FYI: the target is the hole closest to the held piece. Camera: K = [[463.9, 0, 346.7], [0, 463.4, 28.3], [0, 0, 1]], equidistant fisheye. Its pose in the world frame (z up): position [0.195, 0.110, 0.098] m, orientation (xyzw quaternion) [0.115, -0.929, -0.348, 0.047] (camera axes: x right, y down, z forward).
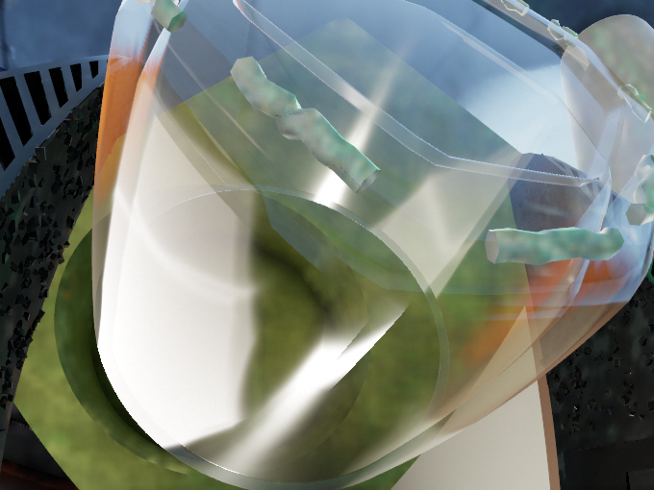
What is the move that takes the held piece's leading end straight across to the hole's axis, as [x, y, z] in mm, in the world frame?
[14.6, 0.0, -0.5]
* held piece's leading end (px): (284, 317)
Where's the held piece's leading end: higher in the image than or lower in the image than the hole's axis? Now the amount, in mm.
0 mm
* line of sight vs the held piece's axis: 30°
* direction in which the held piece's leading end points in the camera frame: [-0.34, 0.85, 0.41]
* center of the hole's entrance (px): (212, 322)
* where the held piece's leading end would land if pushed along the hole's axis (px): (274, 332)
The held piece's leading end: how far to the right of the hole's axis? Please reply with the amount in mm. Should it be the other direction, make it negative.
+15
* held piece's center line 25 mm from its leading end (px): (323, 251)
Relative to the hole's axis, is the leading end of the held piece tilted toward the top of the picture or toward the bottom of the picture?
down
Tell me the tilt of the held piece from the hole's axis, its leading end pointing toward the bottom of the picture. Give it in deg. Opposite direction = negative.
+14
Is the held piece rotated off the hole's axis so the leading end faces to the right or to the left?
left
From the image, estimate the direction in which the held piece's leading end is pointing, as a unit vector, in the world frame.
[0.11, 0.96, 0.25]
